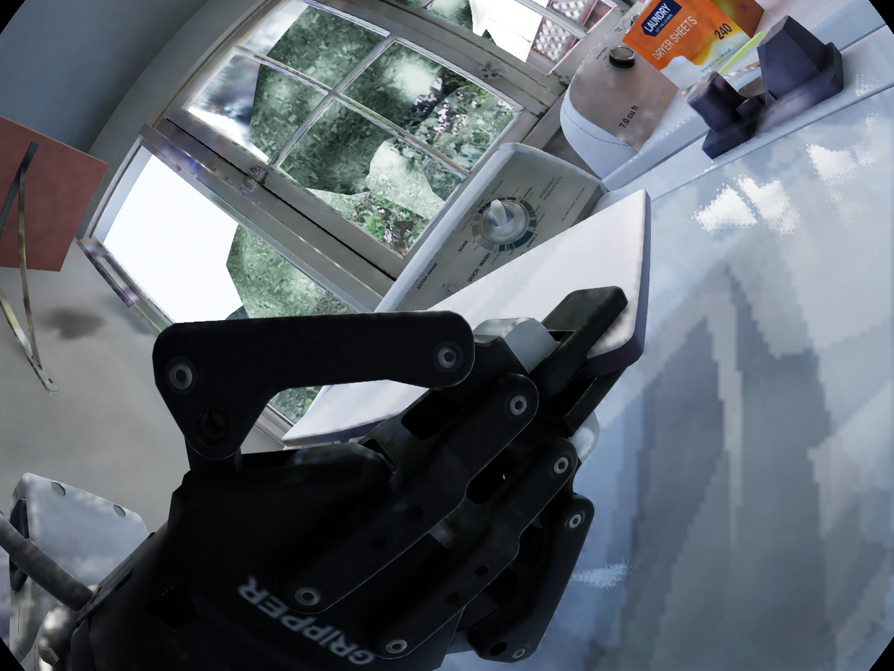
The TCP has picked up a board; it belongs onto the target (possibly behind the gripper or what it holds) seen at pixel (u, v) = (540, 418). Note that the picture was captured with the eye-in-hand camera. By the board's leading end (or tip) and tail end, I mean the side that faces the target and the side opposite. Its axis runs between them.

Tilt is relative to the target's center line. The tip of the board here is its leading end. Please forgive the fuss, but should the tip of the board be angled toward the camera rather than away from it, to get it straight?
Yes
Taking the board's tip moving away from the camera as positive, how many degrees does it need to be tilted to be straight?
-10°
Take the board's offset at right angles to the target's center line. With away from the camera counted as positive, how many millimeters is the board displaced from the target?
6 mm
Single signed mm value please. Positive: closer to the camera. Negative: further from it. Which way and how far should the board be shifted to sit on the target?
6
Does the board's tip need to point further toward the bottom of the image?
No
